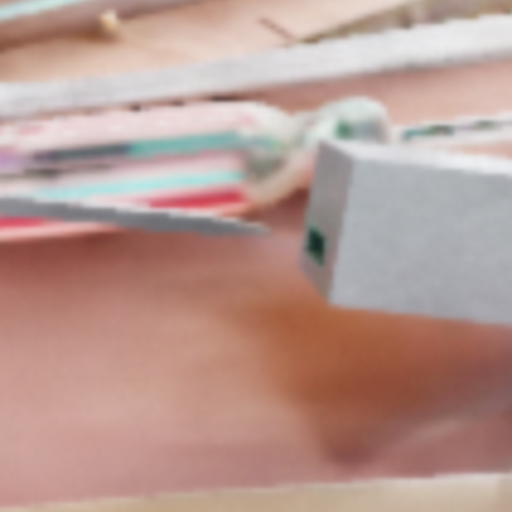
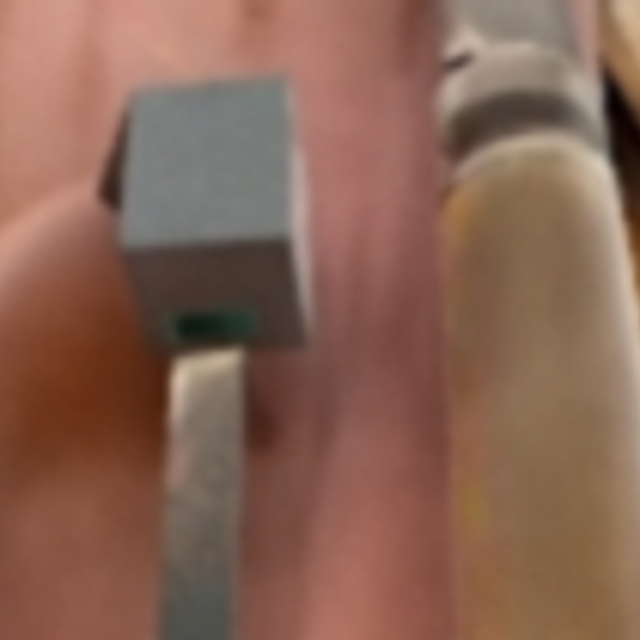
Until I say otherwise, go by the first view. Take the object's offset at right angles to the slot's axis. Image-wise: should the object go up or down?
Down
